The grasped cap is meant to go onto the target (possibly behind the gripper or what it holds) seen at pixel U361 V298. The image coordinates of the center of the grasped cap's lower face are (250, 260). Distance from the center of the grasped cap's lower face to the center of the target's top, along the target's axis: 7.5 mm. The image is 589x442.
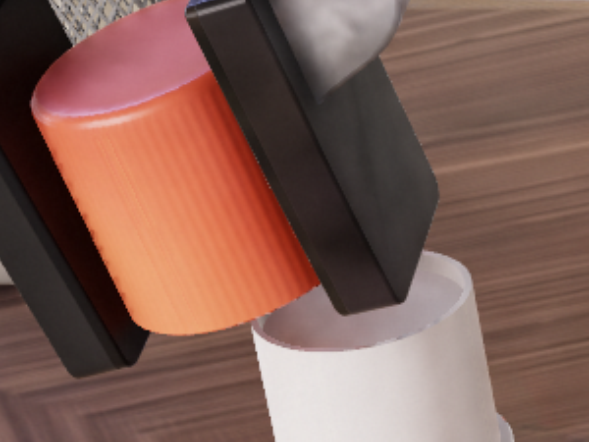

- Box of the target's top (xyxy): [250, 248, 471, 352]
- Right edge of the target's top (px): (472, 276)
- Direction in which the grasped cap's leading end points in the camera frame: [0.31, 0.82, 0.48]
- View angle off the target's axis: 64.7°
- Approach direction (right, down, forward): [0.13, 0.89, 0.44]
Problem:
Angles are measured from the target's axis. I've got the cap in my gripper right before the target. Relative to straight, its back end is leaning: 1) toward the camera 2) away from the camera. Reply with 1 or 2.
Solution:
1
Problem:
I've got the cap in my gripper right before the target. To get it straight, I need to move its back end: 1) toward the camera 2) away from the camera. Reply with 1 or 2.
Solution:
2
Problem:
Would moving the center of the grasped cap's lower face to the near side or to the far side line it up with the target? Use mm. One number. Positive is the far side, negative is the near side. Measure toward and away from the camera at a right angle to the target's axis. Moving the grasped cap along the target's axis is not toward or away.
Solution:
1.4
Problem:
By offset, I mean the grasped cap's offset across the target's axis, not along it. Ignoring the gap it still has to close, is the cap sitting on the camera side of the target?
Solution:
Yes
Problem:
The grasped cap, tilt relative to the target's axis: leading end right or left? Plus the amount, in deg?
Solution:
Right, 11.5°
